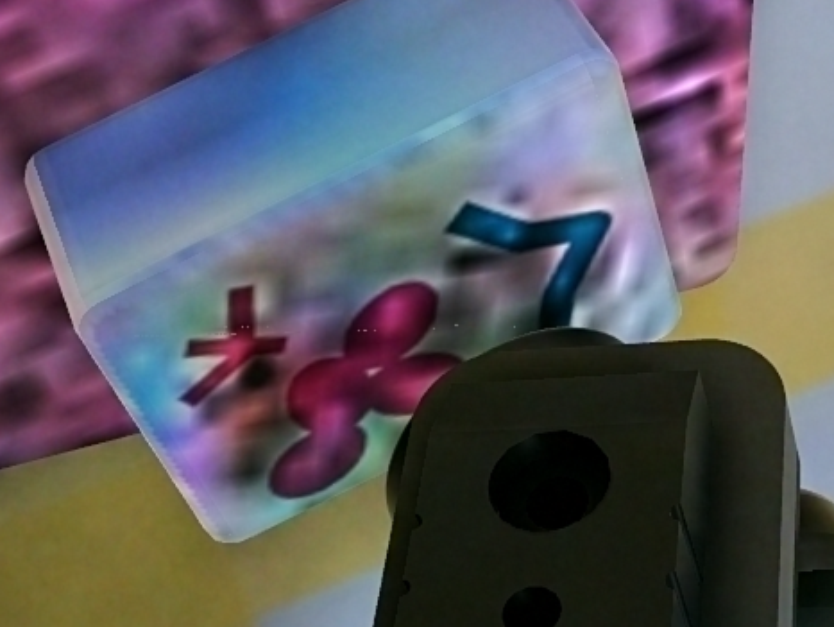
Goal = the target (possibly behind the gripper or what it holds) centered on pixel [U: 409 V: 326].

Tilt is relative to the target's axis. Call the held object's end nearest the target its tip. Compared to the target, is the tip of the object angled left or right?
Left.
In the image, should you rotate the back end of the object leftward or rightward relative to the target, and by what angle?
Leftward, 4°
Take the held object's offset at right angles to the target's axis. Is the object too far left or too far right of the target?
right
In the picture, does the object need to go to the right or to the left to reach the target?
It needs to go to the left.
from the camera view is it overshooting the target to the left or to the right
to the right
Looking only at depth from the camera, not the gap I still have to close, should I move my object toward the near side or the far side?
Toward the near side.
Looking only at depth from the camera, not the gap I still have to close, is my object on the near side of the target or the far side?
It's on the far side.
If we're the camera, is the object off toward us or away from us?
away from us
